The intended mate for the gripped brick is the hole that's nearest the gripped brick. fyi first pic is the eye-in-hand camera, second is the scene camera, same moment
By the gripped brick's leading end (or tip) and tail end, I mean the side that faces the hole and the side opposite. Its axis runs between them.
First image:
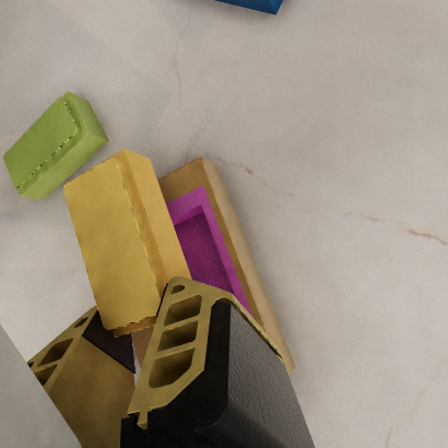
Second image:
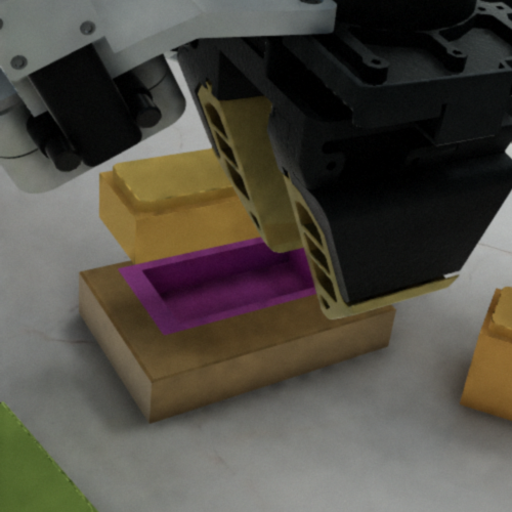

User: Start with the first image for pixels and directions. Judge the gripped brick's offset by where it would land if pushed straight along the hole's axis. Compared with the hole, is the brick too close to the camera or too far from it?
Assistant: Too far
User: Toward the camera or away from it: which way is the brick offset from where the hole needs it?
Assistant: Away
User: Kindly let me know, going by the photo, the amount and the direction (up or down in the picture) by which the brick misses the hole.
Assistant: Up, 18 mm
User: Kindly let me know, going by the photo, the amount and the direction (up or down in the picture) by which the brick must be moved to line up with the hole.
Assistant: Down, 18 mm
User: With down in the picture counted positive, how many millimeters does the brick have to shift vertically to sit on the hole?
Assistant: 18 mm
